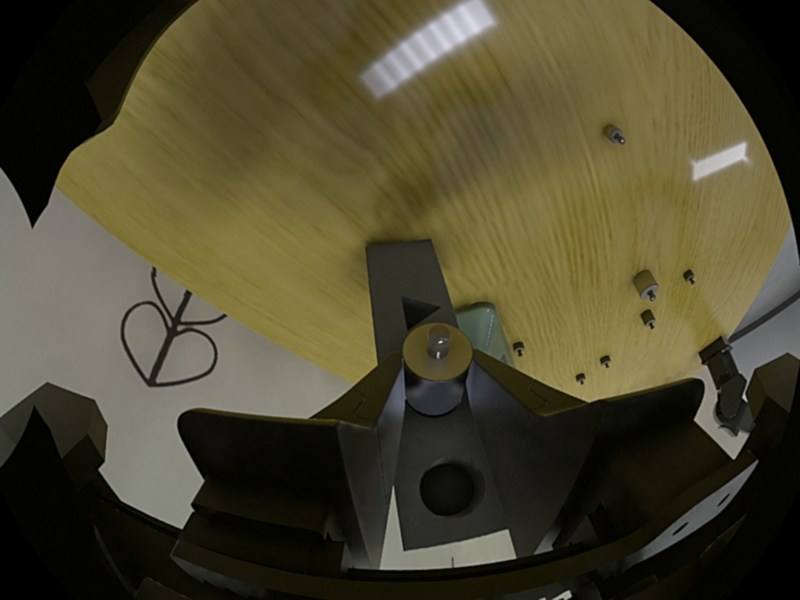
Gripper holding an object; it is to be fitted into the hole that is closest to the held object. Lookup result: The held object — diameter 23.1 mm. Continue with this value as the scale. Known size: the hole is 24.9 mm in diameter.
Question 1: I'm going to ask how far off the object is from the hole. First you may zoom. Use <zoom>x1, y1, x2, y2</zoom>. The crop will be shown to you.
<zoom>360, 310, 510, 460</zoom>
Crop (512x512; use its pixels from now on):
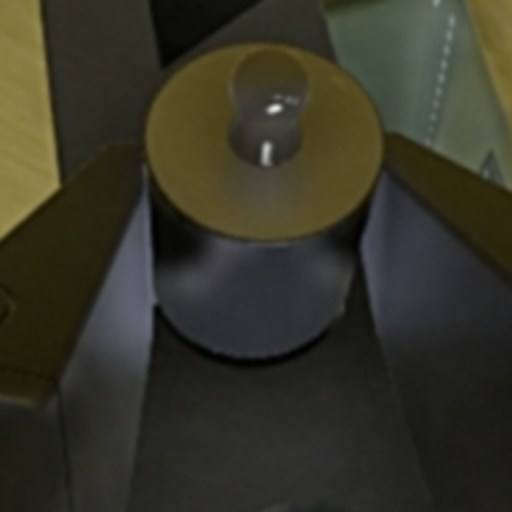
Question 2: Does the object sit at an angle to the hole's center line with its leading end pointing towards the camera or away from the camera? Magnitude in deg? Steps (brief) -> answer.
If it were straight, the object would be seen about 22° from end-on
It's seen about 27° from end-on
Its rear end leans 27 - 22 = 5° away from the camera, so its leading end points towards the camera
Answer: Towards, 5°
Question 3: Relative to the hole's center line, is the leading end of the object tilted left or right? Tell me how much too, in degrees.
Right, 1°
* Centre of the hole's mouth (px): (249, 271)
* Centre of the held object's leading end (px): (250, 265)
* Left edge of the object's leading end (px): (151, 250)
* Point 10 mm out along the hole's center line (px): (254, 240)
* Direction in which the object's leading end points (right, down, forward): [0.04, 0.69, 0.72]
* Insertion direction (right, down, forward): [0.03, 0.61, 0.79]
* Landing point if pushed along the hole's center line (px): (246, 288)
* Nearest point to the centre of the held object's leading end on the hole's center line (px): (253, 248)
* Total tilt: 6°
